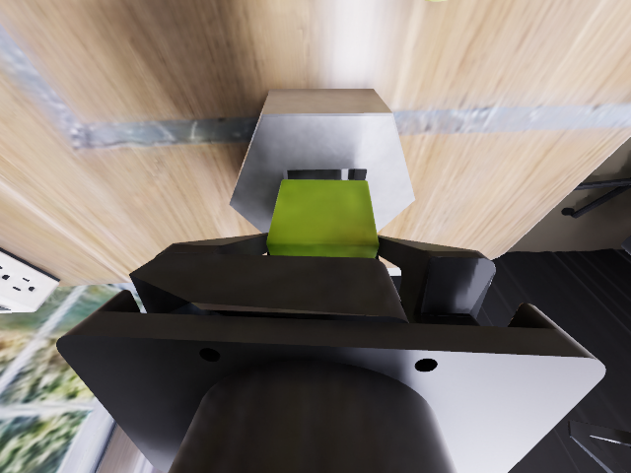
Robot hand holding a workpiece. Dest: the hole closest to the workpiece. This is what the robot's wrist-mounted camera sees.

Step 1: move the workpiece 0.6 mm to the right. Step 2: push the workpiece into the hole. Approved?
No. Tilt the workpiece's back end 6° to the right, pivoting on its leading end. Then make that move, and guide it straight in.
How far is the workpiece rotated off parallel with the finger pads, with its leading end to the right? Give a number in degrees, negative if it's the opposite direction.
0
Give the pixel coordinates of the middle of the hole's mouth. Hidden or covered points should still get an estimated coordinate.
(323, 202)
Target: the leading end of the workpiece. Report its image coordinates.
(324, 210)
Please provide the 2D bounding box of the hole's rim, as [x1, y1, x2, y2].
[282, 168, 367, 229]
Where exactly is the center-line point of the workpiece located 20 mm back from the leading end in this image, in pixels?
(323, 230)
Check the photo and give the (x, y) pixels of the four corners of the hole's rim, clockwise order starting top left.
(282, 170), (367, 168), (355, 227), (289, 229)
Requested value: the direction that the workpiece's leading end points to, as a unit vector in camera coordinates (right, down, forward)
[0.05, -0.77, 0.63]
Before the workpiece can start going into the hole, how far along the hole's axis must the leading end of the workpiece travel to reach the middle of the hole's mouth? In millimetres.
8.7 mm
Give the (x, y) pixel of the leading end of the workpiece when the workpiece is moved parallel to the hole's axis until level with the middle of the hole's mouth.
(323, 202)
